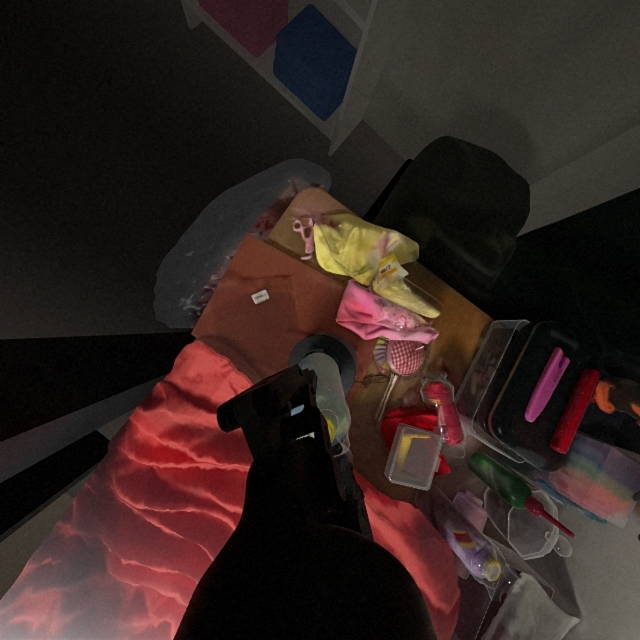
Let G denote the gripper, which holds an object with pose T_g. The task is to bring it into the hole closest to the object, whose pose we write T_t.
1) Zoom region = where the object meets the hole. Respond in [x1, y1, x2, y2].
[260, 310, 370, 420]
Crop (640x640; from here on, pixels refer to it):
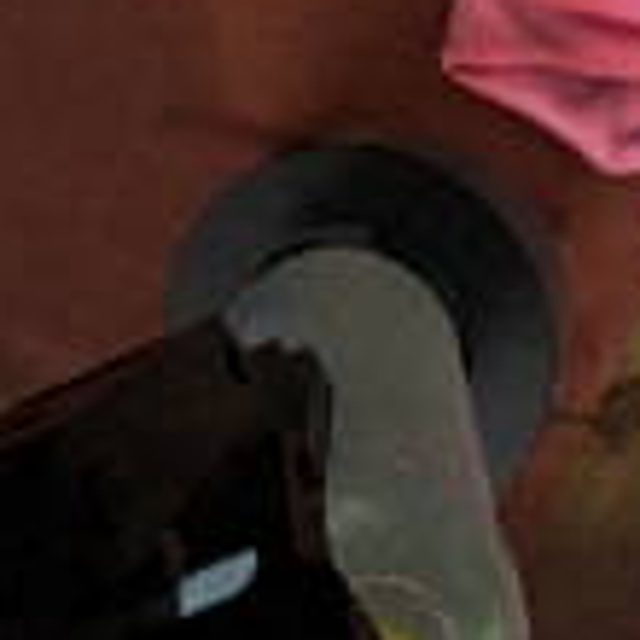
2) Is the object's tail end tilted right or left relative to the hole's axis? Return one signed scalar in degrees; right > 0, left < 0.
16
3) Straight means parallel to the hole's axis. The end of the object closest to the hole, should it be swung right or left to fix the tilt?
It should be swung right.
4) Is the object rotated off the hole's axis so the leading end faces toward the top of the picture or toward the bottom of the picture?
up
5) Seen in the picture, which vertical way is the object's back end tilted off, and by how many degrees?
Down, 6°
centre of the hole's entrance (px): (349, 347)
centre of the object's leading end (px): (338, 357)
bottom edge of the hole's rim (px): (349, 469)
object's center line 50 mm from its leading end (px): (338, 459)
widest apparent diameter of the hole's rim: 251 px
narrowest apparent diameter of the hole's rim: 230 px
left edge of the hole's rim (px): (233, 338)
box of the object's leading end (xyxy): [226, 247, 451, 463]
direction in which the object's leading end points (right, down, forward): [-0.01, -0.13, 0.99]
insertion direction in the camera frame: [0.27, -0.02, 0.96]
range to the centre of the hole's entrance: 28.2 cm
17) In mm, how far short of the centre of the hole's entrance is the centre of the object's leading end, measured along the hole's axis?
Hard to tell at this size: roughly 0 to 19 mm. A closer look would settle it.
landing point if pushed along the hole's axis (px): (349, 346)
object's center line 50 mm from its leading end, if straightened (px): (264, 429)
